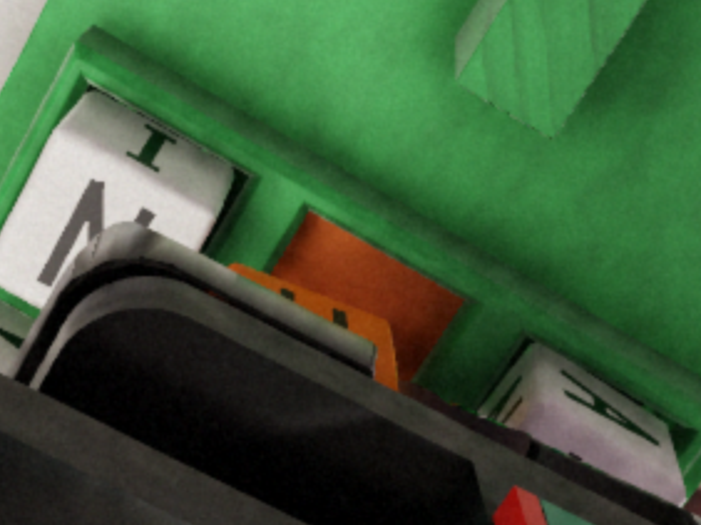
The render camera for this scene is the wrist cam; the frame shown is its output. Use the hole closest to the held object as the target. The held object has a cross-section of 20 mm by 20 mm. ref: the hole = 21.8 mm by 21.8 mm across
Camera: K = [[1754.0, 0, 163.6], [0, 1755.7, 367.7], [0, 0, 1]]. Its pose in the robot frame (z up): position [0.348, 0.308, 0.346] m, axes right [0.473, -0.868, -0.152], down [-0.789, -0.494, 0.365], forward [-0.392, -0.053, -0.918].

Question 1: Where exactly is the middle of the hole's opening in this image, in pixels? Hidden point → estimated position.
(341, 336)
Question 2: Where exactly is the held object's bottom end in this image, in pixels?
(277, 362)
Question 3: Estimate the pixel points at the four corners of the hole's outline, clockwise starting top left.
(305, 204), (480, 305), (375, 461), (207, 365)
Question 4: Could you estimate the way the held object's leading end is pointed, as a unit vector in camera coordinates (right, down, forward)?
[0.05, -0.44, 0.90]
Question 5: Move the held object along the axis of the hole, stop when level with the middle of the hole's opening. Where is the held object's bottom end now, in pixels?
(283, 338)
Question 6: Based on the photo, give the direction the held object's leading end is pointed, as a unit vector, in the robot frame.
[0.01, 0.12, -0.99]
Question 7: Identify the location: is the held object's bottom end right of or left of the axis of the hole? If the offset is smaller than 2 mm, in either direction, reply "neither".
left
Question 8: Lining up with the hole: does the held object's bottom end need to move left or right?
right
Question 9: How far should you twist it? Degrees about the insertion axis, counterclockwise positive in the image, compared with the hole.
-7
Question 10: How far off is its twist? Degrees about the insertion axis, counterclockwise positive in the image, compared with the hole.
+7
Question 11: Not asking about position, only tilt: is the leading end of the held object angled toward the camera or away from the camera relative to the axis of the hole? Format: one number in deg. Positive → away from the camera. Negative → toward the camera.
-3
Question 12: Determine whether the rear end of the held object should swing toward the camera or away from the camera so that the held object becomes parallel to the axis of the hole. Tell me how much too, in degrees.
toward, 3 degrees
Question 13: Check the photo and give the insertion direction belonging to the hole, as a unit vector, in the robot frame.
[0.00, 0.00, -1.00]
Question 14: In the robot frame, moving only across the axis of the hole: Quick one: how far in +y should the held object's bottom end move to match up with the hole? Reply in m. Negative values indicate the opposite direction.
-0.0056
